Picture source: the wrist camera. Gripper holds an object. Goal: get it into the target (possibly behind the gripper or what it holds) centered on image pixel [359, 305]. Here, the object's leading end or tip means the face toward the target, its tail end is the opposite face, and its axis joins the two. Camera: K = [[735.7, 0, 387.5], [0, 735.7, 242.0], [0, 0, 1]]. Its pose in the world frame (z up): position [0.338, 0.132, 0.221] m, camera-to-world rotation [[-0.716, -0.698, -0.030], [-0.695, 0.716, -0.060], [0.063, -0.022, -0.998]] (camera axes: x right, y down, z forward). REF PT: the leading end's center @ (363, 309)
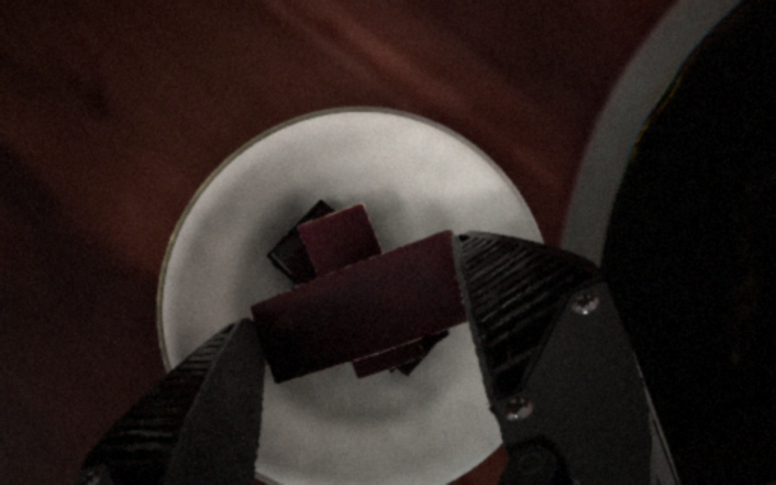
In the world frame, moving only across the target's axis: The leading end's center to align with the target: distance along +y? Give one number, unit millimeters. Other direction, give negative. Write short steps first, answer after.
Move right ≈ -0.8 mm, along [-0.72, -0.70, 0.00]
Move toward the bottom of the picture ≈ -0.4 mm, along [-0.70, 0.72, 0.00]
y: -0.8 × -0.7 + -0.4 × 0.72 = 0.3 mm
Answer: +0.3
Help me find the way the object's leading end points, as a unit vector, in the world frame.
[-0.12, -0.24, -0.96]
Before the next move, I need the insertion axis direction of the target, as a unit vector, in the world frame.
[0.00, 0.00, -1.00]
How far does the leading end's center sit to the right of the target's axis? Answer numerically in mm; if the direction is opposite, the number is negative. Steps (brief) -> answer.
Leading end at (363, 309), target at (359, 305)
Gap along the axis ≈ 10.5 mm
Pushed straight in, it lands at (362, 306)
Its miss has a component of 3.0 px right
Scale that way ≈ 3.6 px/mm
Offset = 3.0 / 3.6 = 0.8 mm
Answer: +0.8
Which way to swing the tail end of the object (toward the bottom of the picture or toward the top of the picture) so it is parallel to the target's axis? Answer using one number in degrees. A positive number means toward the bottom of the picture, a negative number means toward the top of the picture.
-5
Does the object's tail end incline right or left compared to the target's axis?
left
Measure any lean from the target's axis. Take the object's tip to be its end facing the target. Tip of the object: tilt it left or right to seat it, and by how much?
Left by 15°
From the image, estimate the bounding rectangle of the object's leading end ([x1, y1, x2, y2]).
[248, 227, 484, 386]
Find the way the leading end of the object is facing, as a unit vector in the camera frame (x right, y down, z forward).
[0.19, -0.06, 0.98]
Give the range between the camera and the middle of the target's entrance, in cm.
20.5 cm
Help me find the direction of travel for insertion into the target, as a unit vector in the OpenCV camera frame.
[-0.06, 0.02, 1.00]
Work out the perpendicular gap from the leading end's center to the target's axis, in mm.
0.9 mm
